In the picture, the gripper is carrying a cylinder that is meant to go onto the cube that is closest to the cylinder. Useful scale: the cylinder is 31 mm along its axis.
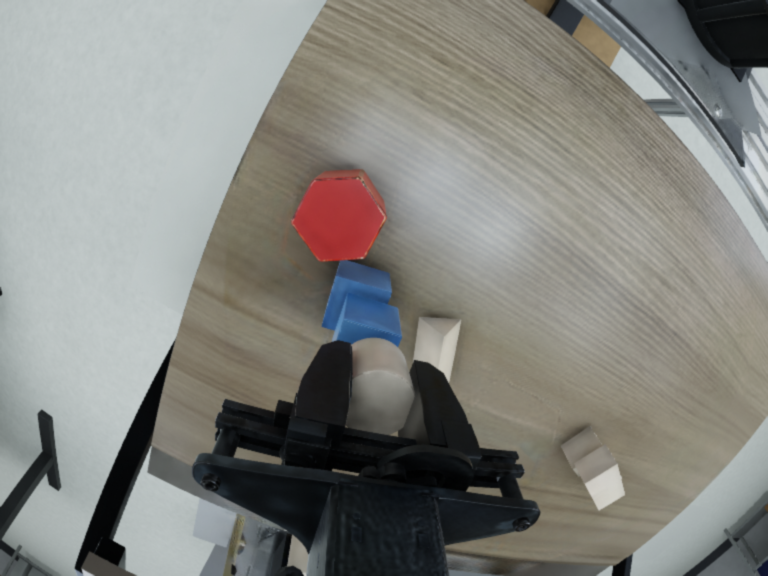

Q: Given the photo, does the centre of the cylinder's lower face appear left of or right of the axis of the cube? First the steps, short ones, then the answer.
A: Leading end at (372, 368), cube at (363, 354)
Gap along the axis ≈ 8.2 mm
Pushed straight on, it lands at (372, 357)
Its miss has a component of 9.2 px right
Scale that way ≈ 2.23 px/mm
Offset = 9.2 / 2.23 = 4.1 mm
Answer: right

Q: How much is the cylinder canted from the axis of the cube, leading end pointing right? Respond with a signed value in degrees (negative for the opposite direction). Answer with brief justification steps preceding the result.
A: Leading end at (372, 368)
30 mm back along its center line: (376, 405)
If it were straight, that would be at (372, 413)
The difference has a component of 3.7 px right
At about 2.75 px/mm, that's 3.7 / 2.75 = 1.3 mm
Its back end leans asin(1.3 / 30) = 2° that way, so its leading end points left
Answer: -2

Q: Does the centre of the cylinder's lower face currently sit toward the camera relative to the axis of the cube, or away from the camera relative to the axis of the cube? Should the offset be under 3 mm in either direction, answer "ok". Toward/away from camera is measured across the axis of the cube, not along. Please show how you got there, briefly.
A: Leading end at (372, 368), cube at (363, 354)
Gap along the axis ≈ 8.2 mm
Pushed straight on, it lands at (372, 357)
Its miss has a component of 3.4 px away from the camera
Scale that way ≈ 1.88 px/mm
Offset = 3.4 / 1.88 = 1.8 mm
Answer: ok

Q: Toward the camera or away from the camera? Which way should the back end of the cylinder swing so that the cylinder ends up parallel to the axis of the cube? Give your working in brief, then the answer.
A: Leading end at (372, 368)
30 mm back along its center line: (376, 405)
If it were straight, that would be at (372, 413)
The difference has a component of 7.8 px toward the camera
At about 2.07 px/mm, that's 7.8 / 2.07 = 3.8 mm
Its back end leans asin(3.8 / 30) = 7° that way, so its leading end points away from the camera
Answer: away

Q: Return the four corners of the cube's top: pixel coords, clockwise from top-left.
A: (343, 318), (403, 336), (381, 386), (325, 370)

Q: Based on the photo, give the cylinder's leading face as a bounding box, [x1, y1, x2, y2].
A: [338, 336, 406, 396]

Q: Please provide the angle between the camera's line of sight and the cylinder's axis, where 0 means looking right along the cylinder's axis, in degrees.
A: 27°

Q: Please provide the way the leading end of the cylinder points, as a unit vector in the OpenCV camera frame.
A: [-0.08, -0.26, 0.96]

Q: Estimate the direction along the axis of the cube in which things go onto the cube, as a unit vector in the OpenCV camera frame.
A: [-0.03, -0.38, 0.93]
